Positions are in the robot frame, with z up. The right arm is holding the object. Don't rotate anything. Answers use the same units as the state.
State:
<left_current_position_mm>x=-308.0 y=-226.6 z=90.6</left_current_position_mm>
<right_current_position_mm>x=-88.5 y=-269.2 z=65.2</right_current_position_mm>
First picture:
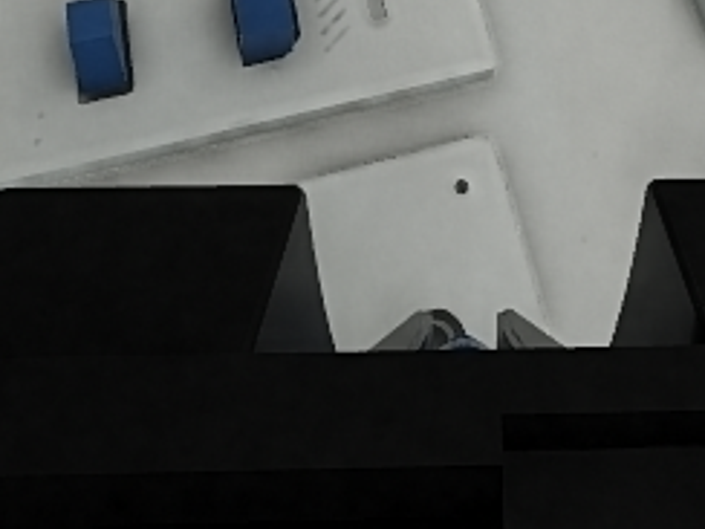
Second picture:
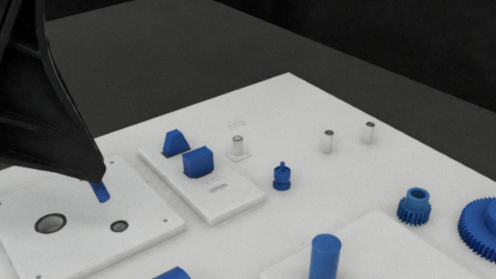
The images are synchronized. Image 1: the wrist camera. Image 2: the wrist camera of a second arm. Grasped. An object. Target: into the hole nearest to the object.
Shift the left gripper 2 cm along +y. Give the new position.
x=-308.0 y=-206.6 z=90.6
